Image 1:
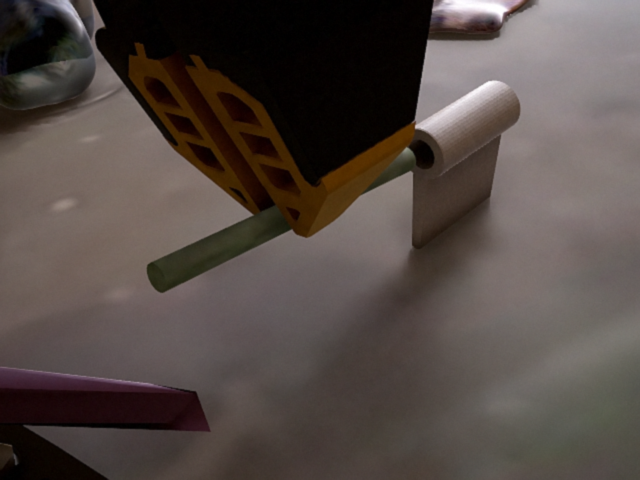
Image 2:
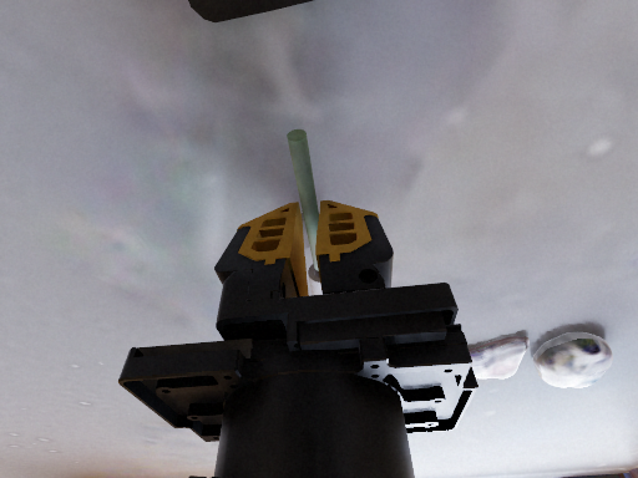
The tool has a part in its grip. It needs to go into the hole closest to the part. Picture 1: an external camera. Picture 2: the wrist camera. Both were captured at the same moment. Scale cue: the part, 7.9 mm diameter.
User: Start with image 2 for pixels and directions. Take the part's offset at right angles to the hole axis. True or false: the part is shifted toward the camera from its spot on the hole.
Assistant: True
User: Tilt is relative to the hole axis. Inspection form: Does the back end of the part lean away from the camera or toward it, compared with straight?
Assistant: The back end leans 6° toward the camera.
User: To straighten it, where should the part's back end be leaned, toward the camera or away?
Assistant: It should be leaned away from the camera.
